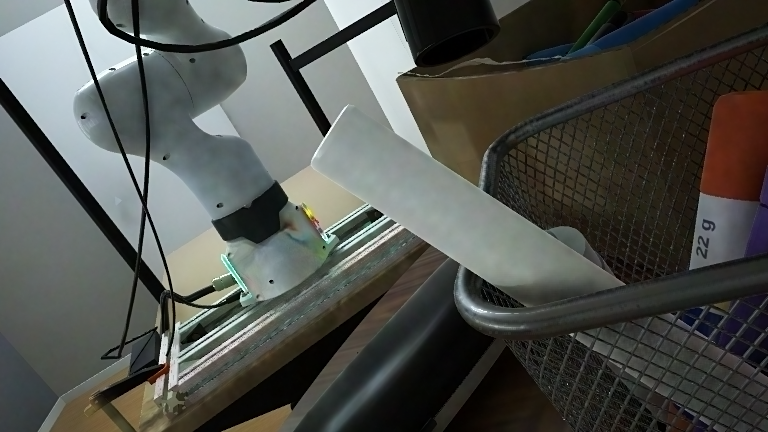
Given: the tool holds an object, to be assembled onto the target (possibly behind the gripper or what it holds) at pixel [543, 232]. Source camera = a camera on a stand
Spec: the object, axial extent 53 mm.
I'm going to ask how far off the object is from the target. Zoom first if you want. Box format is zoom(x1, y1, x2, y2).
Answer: zoom(280, 0, 620, 340)
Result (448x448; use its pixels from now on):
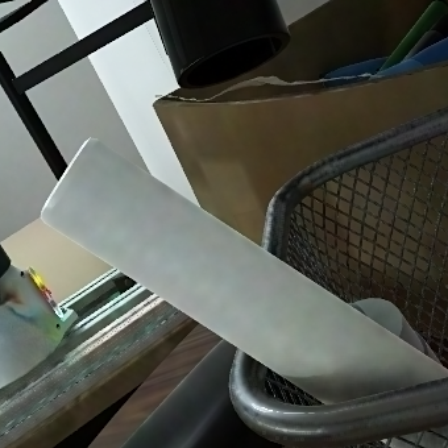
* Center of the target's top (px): (347, 306)
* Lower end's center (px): (233, 62)
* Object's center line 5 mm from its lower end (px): (223, 33)
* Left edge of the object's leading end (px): (178, 86)
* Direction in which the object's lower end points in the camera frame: [0.33, 0.94, -0.04]
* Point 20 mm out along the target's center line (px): (304, 207)
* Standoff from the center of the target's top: 45.5 mm
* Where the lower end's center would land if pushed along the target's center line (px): (338, 300)
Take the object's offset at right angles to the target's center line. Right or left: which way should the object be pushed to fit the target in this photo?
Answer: It should be pushed to the right.
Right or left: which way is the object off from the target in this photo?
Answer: It's off to the left.
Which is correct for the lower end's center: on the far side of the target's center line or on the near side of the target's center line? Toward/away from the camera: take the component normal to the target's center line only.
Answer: Far side
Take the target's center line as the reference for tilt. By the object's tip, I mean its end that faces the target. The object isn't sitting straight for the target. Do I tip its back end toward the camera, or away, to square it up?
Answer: Toward
